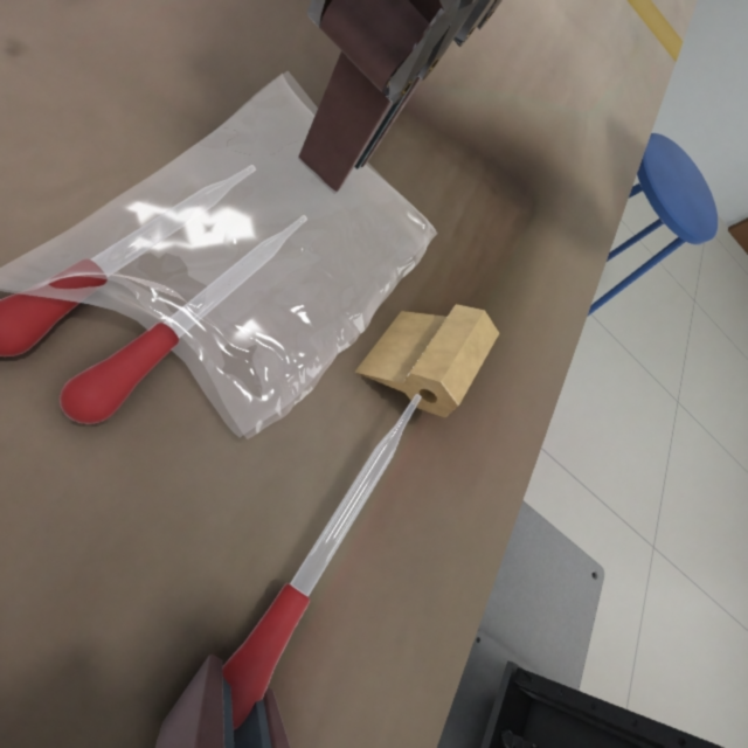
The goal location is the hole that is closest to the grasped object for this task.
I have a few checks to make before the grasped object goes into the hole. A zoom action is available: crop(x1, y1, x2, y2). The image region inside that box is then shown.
crop(340, 350, 460, 470)
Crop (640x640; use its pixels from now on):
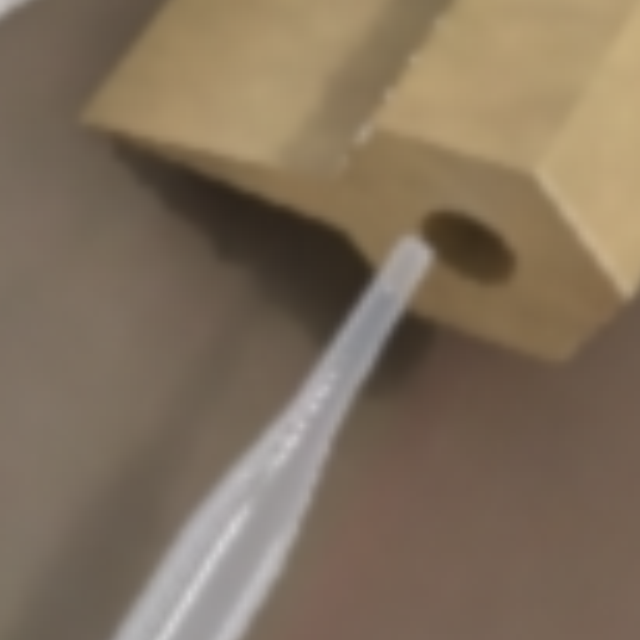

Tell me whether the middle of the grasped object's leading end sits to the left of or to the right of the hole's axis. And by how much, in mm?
left, 3.1 mm

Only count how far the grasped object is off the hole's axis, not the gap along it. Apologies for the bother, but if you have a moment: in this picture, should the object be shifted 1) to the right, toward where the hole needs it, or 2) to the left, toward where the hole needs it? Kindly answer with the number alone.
1

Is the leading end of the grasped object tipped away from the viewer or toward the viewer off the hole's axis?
toward

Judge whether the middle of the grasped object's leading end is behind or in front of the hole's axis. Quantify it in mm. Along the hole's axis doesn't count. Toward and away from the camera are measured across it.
behind, 2.2 mm

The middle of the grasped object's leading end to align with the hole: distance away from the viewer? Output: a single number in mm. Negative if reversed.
-2.2

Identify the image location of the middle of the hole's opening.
[468, 247]

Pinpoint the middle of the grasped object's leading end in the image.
[416, 248]

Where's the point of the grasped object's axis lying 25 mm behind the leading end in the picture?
[241, 533]

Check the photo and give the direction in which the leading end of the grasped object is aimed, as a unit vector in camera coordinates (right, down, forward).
[0.52, -0.75, 0.40]

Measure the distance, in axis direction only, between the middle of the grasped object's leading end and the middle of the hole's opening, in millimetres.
1.0 mm

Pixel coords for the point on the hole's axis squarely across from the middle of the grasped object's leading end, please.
[461, 257]

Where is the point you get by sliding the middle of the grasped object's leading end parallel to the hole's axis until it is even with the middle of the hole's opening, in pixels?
[422, 238]
